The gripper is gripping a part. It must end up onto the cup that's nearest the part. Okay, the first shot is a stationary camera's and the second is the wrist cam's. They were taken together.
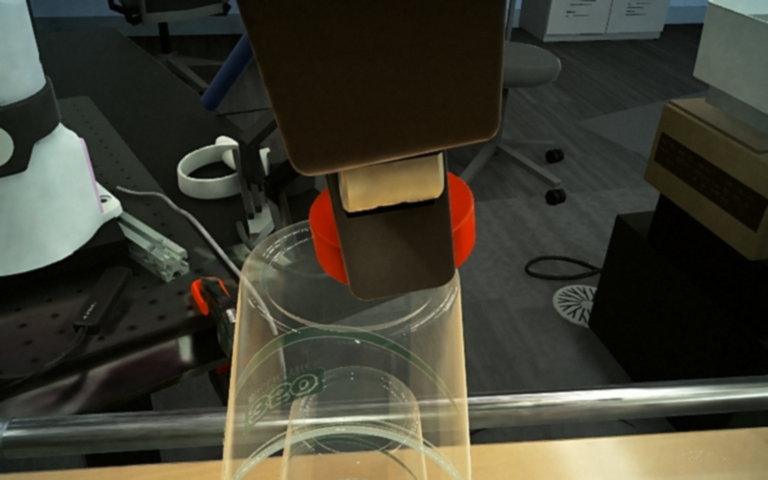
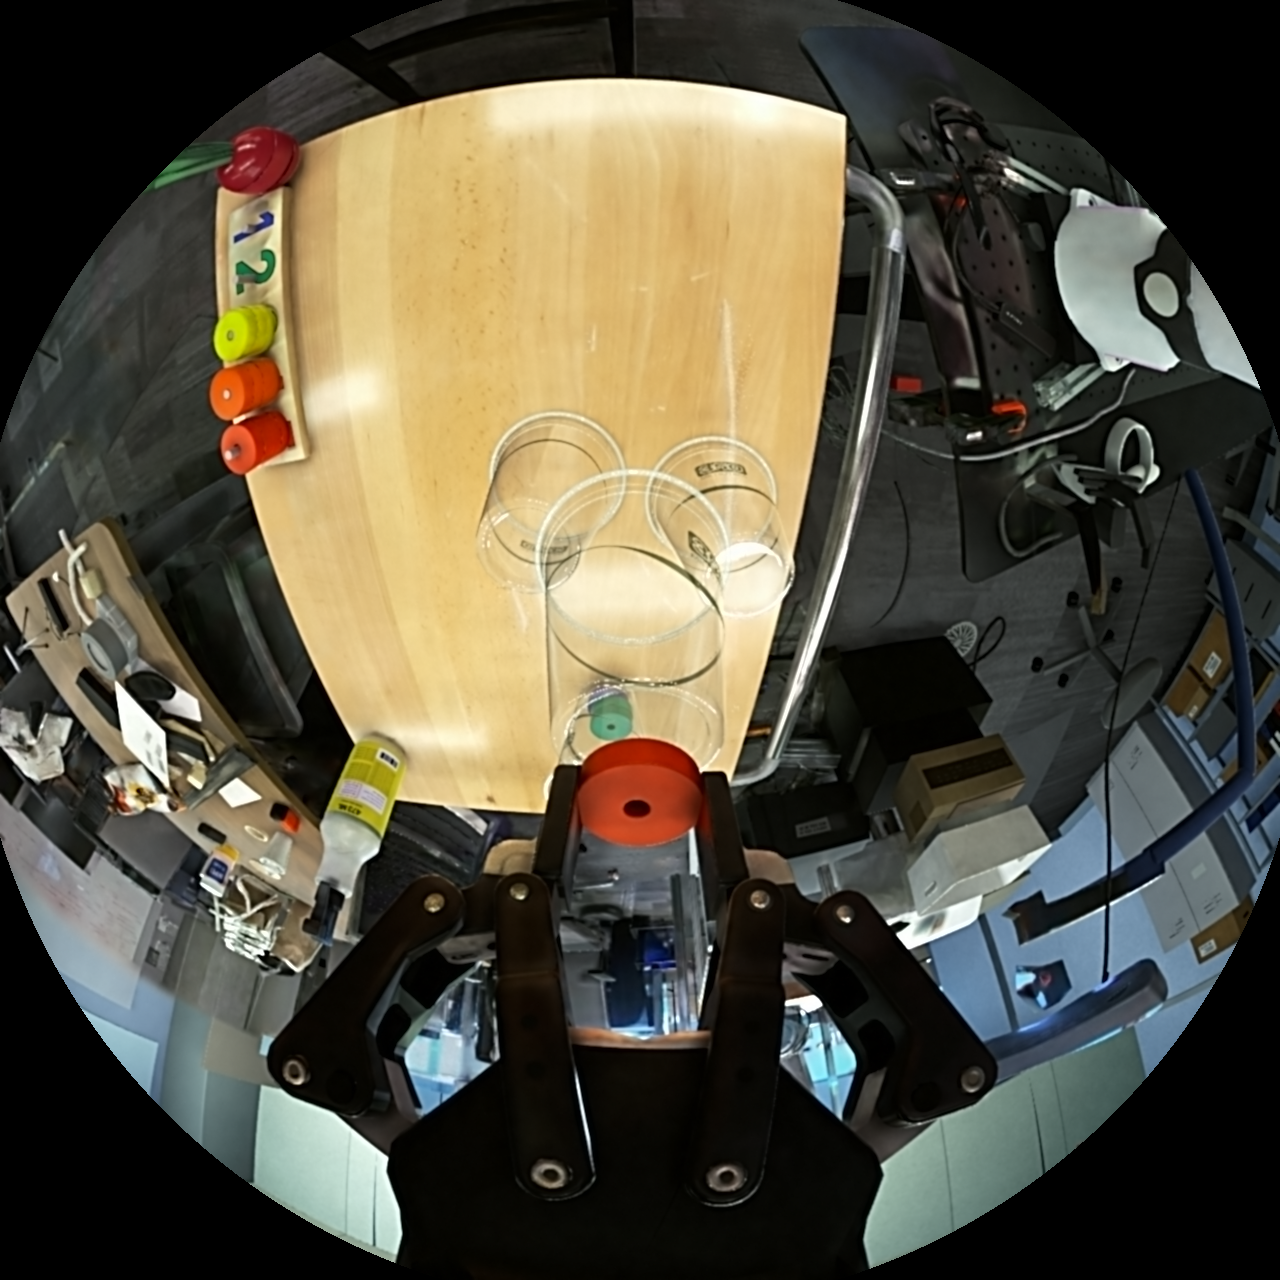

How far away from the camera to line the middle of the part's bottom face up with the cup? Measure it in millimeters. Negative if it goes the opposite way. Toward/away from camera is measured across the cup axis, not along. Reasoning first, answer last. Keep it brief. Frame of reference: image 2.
Image 2: leading end at (639, 783), cup at (638, 736)
Image 1: leading end at (395, 240), cup at (350, 276)
Let g be the gap along the axis, d the offset away from image 2's camera, and s the offset to the right in image 2
s ≈ -0.2 mm
In image 2 it looks 14.0 mm out along the axis: 0.76 g + 0.64 d = 14.0
In image 1 it looks 10.2 mm across the axis (right is positive): 0.99 d - 0.13 s = 10.2
Solving: g = 9.8 mm, d = 10.3 mm
So: -10.3

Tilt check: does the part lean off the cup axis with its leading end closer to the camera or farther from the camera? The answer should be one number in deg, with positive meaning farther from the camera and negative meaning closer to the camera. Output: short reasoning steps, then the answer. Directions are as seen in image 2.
If it were straight, the part would be seen about 56° from end-on
It's seen about 46° from end-on
Its tail end leans 56 - 46 = 10° closer to the camera, so its leading end points farther from the camera
So: +10

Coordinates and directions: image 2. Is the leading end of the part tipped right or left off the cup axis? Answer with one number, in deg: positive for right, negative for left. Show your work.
Leading end at (639, 783)
10 mm back along its center line: (639, 808)
If it were straight, that would be at (640, 811)
The difference has a component of 0.8 px left
At about 3.55 px/mm, that's 0.8 / 3.55 = 0.2 mm
Its tail end leans asin(0.2 / 10) = 1° that way, so its leading end points right
So: +1

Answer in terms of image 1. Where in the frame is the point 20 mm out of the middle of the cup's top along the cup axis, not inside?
(351, 203)

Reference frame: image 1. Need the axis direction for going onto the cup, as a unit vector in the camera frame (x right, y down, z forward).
[-0.04, 0.84, 0.54]

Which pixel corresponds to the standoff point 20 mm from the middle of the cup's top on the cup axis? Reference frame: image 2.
(640, 793)

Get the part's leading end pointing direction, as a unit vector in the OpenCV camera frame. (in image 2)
[0.00, -0.48, 0.88]

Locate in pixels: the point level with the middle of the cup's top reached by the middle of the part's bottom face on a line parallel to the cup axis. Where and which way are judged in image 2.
(638, 757)

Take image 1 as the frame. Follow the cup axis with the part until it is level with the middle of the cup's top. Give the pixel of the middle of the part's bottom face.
(393, 274)

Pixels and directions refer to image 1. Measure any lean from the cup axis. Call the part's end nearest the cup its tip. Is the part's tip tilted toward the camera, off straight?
No.

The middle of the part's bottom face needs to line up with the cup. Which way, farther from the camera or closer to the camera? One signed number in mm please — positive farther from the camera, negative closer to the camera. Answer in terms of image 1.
-1.5
